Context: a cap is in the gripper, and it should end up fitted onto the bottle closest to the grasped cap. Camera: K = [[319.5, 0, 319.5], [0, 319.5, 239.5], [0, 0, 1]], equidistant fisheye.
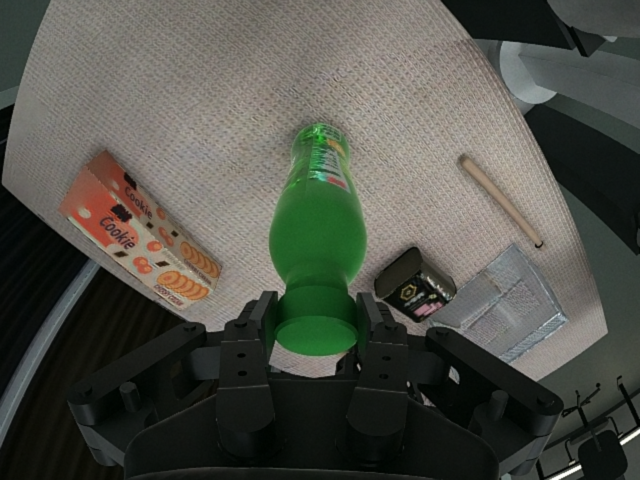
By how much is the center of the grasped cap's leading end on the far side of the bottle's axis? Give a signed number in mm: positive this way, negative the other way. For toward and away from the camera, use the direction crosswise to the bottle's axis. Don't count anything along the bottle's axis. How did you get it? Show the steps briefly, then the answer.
Leading end at (316, 309), bottle at (316, 299)
Gap along the axis ≈ 10.3 mm
Pushed straight on, it lands at (317, 295)
Its miss has a component of 4.3 px to the near side
Scale that way ≈ 1.33 px/mm
Offset = 4.3 / 1.33 = 3.2 mm
Answer: -3.2
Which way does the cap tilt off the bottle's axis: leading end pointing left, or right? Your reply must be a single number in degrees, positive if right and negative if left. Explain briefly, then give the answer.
Leading end at (316, 309)
10 mm back along its center line: (316, 326)
If it were straight, that would be at (316, 324)
The difference has a component of 0.0 px left
At about 2.08 px/mm, that's 0.0 / 2.08 = 0.0 mm
Its tail end leans asin(0.0 / 10) = 0° that way
Answer: 0
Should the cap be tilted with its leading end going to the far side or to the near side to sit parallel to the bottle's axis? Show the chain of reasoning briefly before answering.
If it were straight, the cap would be seen about 47° from end-on
It's seen about 57° from end-on
Its tail end leans 57 - 47 = 10° to the far side, so its leading end points to the near side
Answer: Far side
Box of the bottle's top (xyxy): [285, 276, 347, 319]
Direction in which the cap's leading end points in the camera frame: [0.02, -0.71, 0.71]
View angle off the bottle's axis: 46°
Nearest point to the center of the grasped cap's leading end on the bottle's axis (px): (316, 313)
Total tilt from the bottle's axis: 10°
